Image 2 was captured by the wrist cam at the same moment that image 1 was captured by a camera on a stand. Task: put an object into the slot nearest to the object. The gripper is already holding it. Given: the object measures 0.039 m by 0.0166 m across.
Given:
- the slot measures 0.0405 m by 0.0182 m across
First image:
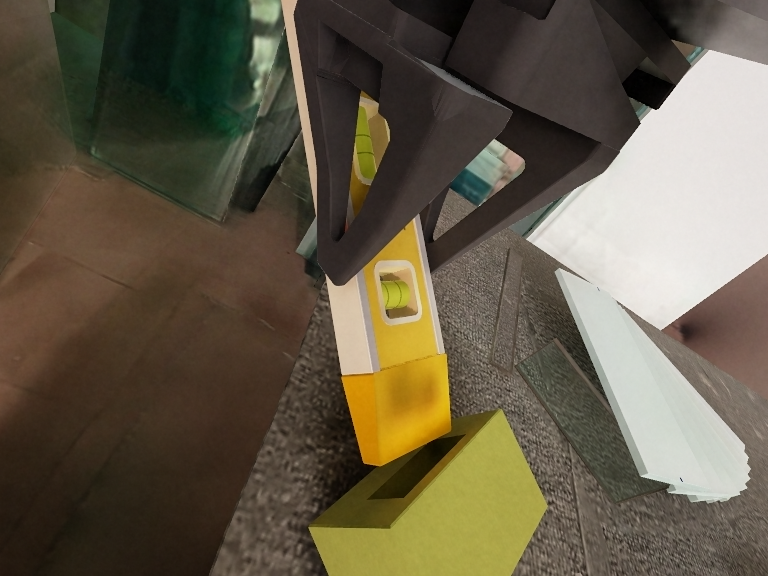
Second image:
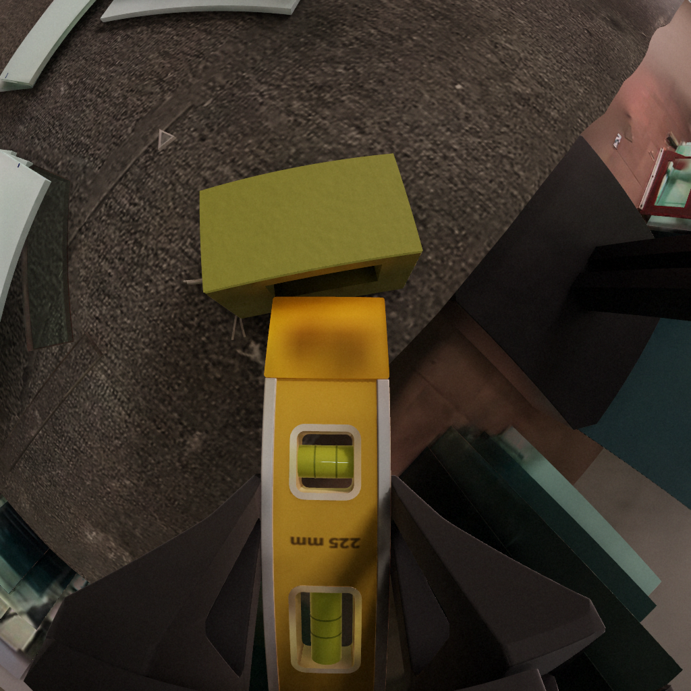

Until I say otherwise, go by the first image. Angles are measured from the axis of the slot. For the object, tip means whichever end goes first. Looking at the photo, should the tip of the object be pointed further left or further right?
It should be pointed further right.

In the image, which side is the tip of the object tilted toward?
Left
